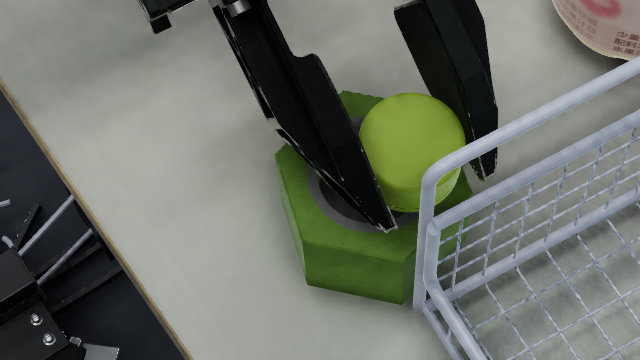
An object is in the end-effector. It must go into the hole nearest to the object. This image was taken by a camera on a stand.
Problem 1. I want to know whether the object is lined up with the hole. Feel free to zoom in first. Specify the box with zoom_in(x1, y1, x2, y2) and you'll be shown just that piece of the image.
zoom_in(190, 20, 530, 360)
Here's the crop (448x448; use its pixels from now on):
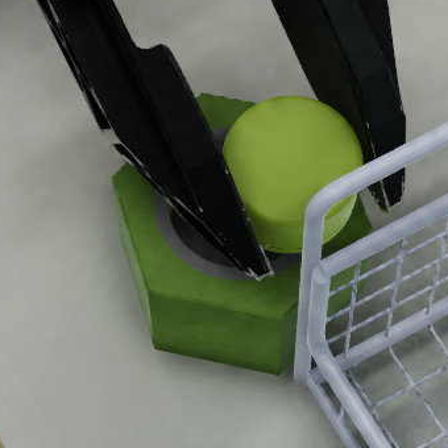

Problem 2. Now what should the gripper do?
Tilt the object's top 3° left and 7° farther from the camera, pivoting on its bottom. Move the object 9.8 mm left. Then slide it straight in.

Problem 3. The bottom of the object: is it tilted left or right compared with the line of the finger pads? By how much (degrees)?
0°
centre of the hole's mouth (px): (240,201)
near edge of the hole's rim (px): (238,267)
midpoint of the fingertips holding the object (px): (331,247)
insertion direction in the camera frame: [0.04, 0.45, 0.89]
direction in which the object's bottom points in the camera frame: [-0.01, 0.33, 0.94]
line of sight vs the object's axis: 21°
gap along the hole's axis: 5.0 mm
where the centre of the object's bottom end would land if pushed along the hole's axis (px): (286,199)
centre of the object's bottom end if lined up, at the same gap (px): (240,190)
